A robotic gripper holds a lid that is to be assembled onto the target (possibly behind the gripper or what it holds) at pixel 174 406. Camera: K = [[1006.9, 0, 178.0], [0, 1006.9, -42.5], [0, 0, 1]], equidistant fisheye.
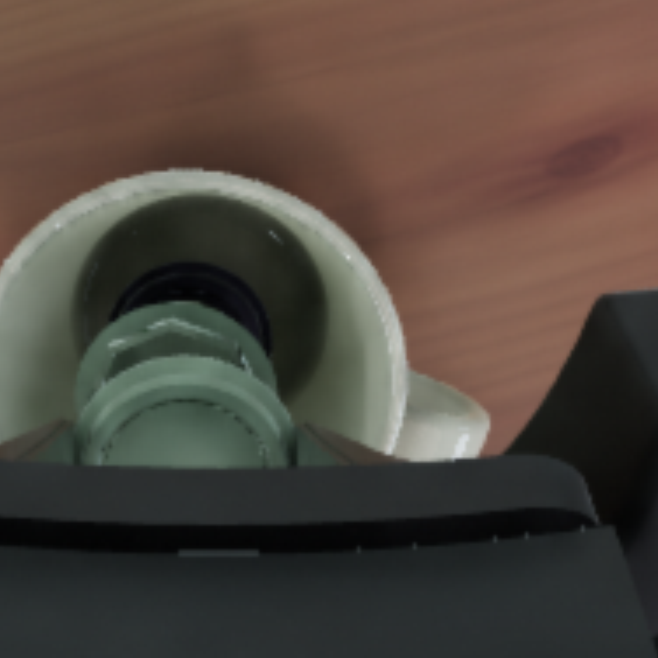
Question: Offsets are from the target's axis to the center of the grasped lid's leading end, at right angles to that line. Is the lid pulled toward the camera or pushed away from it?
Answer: pushed

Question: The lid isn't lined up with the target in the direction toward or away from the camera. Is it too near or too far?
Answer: Too far

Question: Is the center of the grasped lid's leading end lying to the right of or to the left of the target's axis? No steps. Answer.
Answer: right

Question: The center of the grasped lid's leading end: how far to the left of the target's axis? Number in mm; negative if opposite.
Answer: -3

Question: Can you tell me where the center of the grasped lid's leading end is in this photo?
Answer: [184, 461]

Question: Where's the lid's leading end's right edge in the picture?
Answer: [297, 476]

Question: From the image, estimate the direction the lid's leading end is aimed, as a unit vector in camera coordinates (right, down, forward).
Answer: [0.00, 0.14, 0.99]

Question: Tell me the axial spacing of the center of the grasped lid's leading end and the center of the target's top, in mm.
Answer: 15

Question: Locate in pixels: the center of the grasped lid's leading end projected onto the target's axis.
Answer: [168, 432]

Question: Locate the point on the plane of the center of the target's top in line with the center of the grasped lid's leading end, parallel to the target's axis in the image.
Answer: [189, 433]

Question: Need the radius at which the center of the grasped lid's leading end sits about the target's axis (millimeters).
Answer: 6
